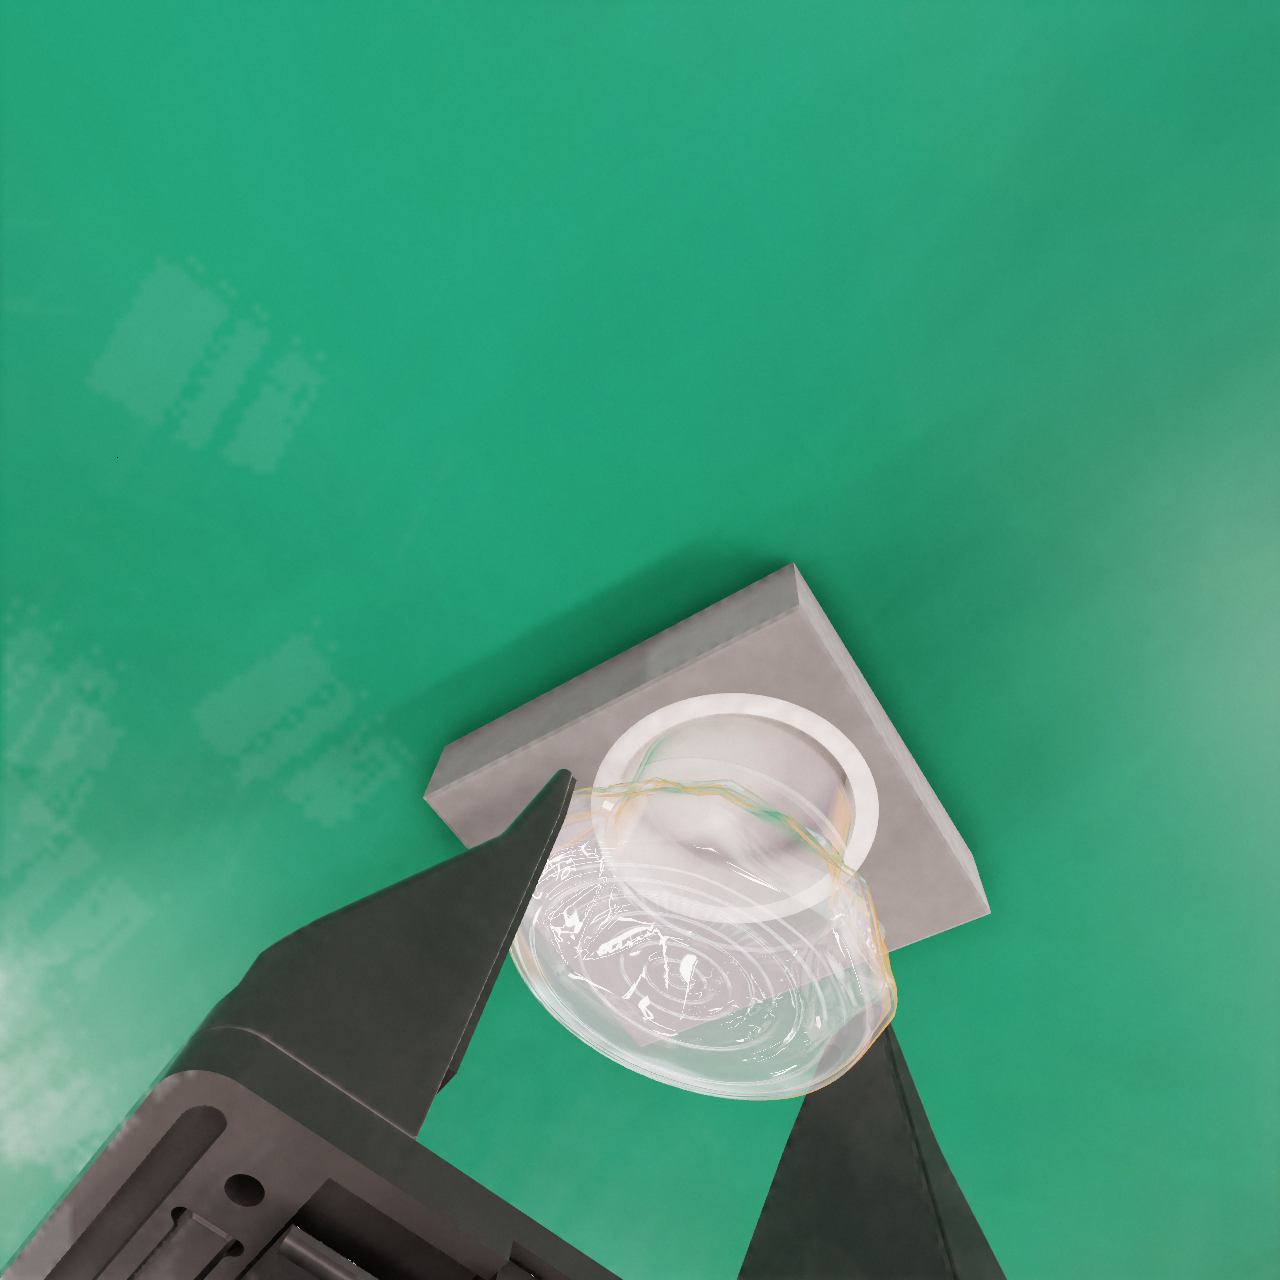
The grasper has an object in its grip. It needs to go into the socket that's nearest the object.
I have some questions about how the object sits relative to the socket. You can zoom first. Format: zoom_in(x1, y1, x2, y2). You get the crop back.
zoom_in(410, 550, 1010, 1150)
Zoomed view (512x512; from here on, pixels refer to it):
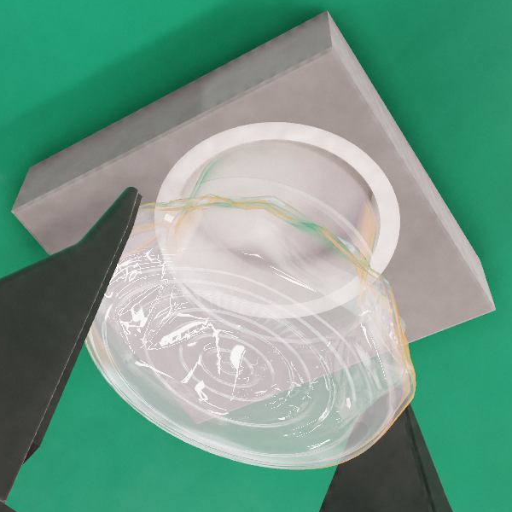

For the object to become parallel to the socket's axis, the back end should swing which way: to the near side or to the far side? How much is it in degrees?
Near side, 7°

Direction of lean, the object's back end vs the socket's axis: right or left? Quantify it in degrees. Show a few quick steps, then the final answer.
Leading end at (283, 215)
30 mm back along its center line: (245, 319)
If it were straight, that would be at (285, 311)
The difference has a component of 40.0 px left
At about 5.19 px/mm, that's 40.0 / 5.19 = 7.7 mm
Its back end leans asin(7.7 / 30) = 15° that way, so its leading end points right
Final answer: Left, 15°

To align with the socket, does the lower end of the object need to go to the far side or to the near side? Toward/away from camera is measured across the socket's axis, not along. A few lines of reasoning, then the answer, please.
Leading end at (283, 215), socket at (275, 226)
Gap along the axis ≈ 9.5 mm
Pushed straight in, it lands at (282, 190)
Its miss has a component of 36.4 px to the near side
Scale that way ≈ 3.46 px/mm
Offset = 36.4 / 3.46 = 10.5 mm
Final answer: Far side

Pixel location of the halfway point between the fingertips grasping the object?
(256, 314)

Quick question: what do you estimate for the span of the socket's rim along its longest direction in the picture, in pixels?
207 px

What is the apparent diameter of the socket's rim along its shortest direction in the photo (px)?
165 px

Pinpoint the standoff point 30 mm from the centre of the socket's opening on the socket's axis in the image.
(276, 317)

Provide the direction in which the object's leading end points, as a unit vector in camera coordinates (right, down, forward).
[0.32, -0.56, 0.77]

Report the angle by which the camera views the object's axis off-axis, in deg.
46°
